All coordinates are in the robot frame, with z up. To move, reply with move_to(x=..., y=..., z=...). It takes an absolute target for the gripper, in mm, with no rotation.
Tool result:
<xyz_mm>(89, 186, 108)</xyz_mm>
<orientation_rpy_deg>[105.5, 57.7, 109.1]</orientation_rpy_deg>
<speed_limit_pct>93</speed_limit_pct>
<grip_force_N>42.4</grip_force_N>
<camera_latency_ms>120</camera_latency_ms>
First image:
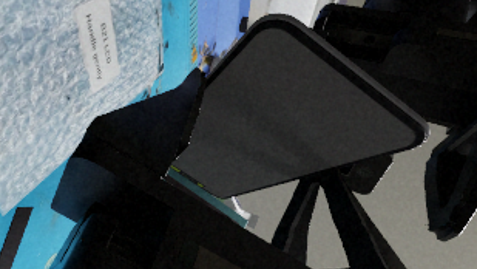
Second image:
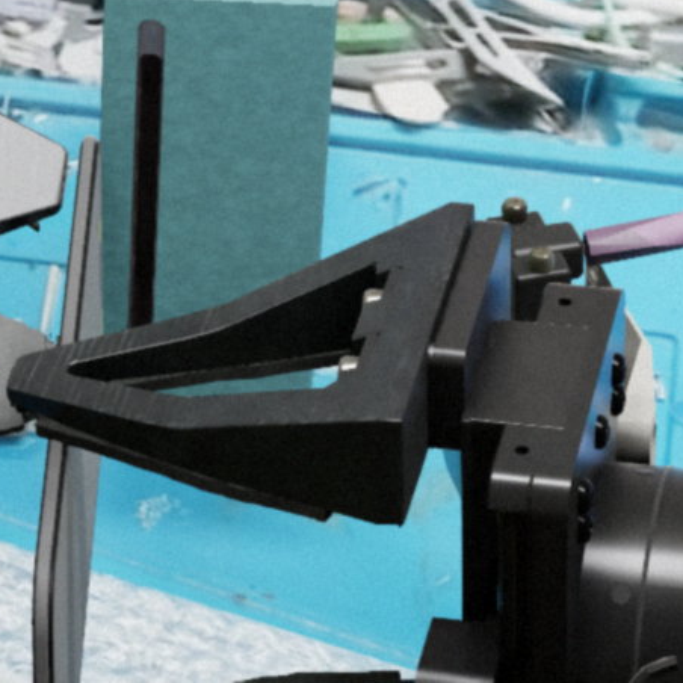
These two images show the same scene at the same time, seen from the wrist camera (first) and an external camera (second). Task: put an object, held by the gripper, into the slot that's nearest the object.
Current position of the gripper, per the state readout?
(89, 186, 108)
